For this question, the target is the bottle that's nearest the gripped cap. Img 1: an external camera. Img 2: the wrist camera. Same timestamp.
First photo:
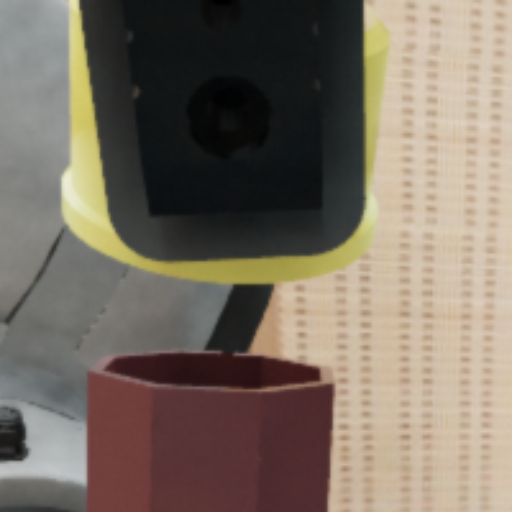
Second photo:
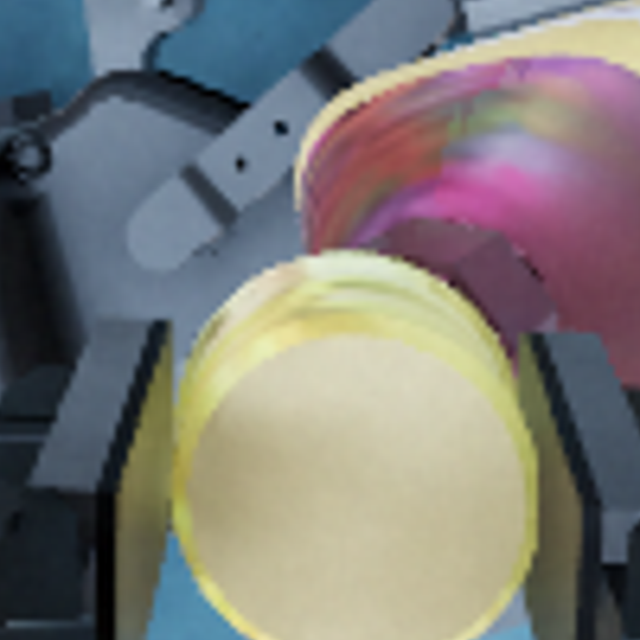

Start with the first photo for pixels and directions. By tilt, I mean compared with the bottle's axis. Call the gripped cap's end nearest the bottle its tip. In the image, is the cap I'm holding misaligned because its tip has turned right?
No

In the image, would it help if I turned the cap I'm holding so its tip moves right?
Yes

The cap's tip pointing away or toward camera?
away

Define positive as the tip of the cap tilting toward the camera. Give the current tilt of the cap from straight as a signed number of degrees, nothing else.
-21

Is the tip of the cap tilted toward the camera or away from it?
away
